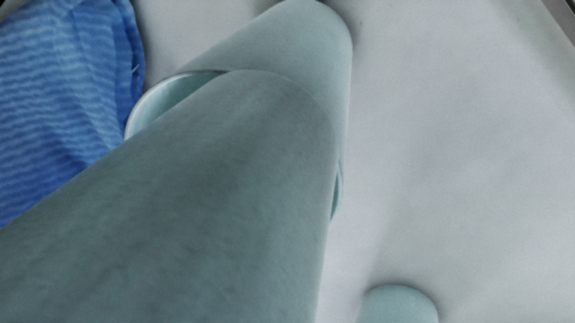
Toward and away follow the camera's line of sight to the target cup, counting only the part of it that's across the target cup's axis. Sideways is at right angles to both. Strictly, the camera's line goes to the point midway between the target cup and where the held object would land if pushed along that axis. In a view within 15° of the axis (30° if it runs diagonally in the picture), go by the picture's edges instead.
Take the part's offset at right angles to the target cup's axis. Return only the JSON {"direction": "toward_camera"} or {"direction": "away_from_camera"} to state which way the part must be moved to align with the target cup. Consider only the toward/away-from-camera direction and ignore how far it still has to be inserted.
{"direction": "away_from_camera"}

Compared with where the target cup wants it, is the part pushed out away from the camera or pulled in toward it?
Pulled in

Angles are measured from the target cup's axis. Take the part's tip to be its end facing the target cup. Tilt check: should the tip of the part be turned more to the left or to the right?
left

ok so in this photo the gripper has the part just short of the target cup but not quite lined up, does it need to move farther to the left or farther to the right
farther to the left

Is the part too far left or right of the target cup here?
right
